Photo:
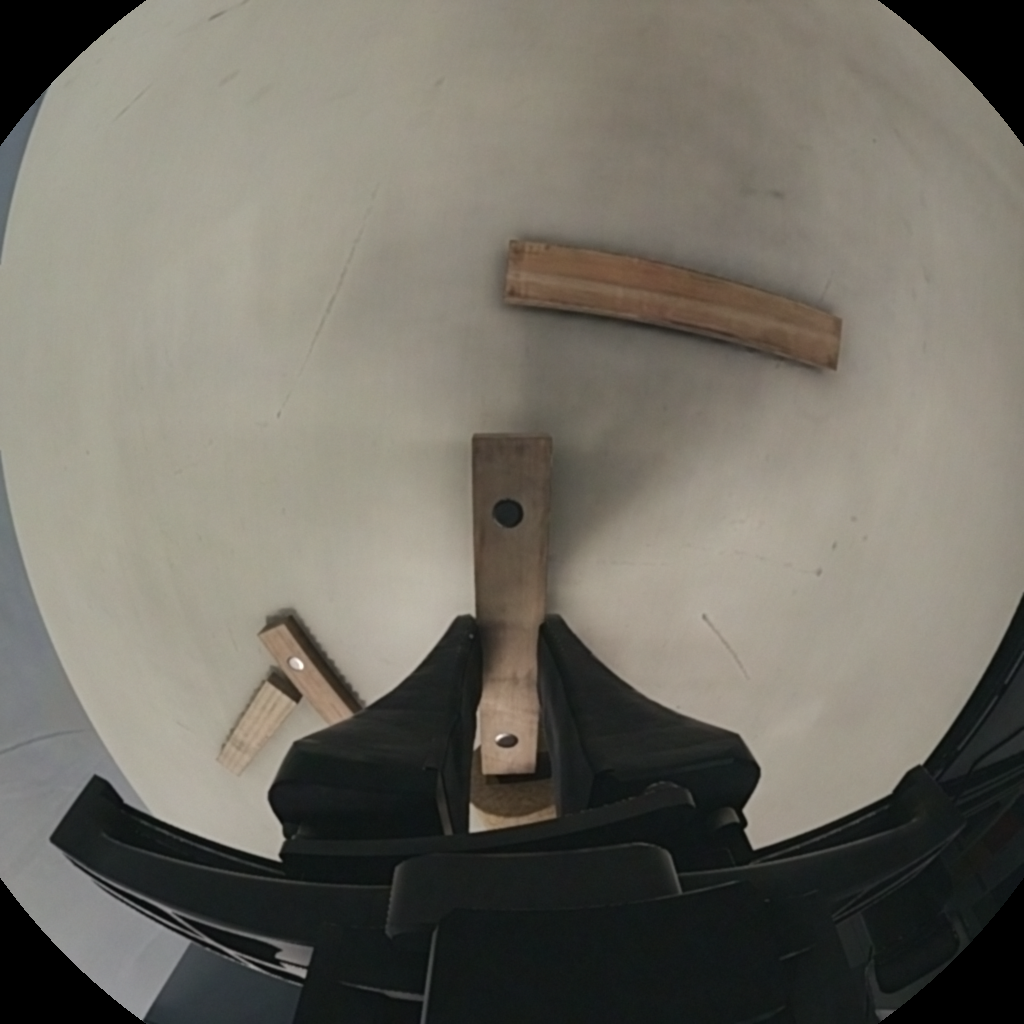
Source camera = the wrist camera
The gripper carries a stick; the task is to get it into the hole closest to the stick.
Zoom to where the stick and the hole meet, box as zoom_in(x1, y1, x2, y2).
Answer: zoom_in(390, 660, 610, 880)
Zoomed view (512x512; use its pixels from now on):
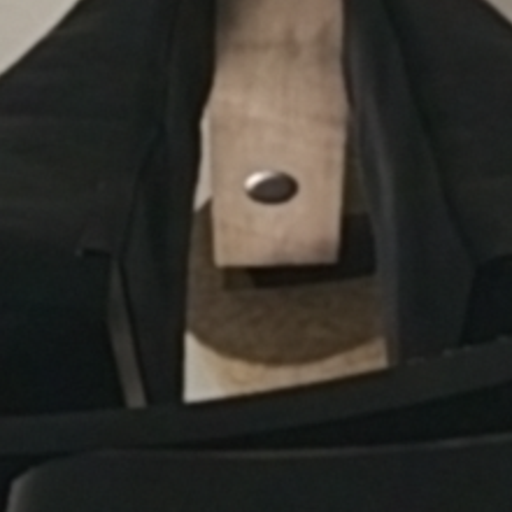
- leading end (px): (276, 247)
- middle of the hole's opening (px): (299, 252)
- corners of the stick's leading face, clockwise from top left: (216, 229), (334, 227), (337, 264), (215, 266)
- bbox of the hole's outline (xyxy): [221, 211, 376, 292]
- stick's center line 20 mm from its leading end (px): (276, 159)
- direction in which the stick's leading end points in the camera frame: [-0.01, 0.95, 0.31]
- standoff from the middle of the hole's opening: 5 mm
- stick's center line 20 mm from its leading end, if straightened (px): (240, 162)
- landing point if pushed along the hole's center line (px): (284, 266)
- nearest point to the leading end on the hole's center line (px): (291, 233)

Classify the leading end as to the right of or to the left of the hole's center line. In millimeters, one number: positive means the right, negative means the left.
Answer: -3

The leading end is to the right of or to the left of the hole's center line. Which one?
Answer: left

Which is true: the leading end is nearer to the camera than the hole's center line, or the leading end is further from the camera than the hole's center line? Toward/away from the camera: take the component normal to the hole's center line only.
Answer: nearer

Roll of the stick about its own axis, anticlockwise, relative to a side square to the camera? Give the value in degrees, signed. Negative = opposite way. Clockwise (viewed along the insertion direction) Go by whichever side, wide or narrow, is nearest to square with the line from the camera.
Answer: 2

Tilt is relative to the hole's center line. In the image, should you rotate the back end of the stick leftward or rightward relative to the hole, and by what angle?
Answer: Leftward, 13°

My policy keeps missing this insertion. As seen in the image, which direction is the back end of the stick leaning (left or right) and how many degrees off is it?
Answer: Right, 13 degrees
